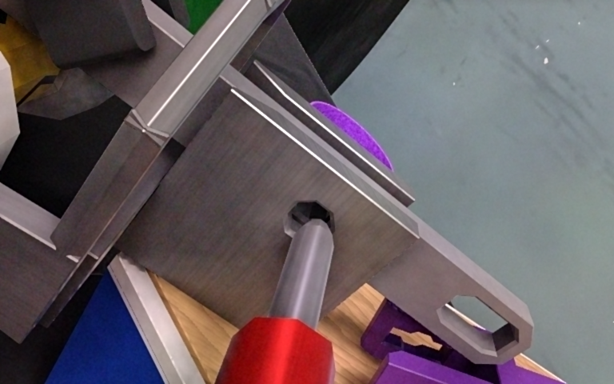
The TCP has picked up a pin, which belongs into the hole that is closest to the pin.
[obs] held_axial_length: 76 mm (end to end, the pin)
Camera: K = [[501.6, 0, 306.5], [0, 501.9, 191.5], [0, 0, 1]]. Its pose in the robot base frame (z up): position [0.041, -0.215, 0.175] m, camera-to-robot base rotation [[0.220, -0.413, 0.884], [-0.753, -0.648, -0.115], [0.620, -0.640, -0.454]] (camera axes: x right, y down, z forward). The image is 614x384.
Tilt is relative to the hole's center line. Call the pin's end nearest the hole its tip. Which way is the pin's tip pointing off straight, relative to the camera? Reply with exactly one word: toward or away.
toward
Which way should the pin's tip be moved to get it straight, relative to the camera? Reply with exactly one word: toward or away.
away
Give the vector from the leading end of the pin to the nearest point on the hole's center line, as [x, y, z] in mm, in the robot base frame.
[-0.2, 1.5, -1.3]
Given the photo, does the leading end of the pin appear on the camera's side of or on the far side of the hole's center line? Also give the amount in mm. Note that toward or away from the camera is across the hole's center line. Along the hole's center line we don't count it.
0.4 mm to the camera's side
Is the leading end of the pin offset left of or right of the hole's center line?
Right
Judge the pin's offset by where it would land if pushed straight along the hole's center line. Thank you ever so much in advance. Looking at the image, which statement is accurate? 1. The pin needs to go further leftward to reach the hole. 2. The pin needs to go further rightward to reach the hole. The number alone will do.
1
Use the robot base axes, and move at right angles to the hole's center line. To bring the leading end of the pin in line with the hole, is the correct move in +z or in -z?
-z
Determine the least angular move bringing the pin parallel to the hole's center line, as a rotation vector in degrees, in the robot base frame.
[-1, 5, -1]
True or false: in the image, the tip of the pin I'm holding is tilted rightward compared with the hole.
True
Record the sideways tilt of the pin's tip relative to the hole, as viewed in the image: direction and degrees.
Right, 2°
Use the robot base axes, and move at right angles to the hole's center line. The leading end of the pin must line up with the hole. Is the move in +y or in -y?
+y
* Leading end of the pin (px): (317, 226)
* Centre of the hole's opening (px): (309, 222)
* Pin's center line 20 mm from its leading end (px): (300, 292)
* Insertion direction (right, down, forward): [0.13, -0.49, 0.86]
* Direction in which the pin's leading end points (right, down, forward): [0.18, -0.55, 0.82]
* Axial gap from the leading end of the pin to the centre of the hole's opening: 1.3 mm
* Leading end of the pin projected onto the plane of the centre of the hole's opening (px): (318, 223)
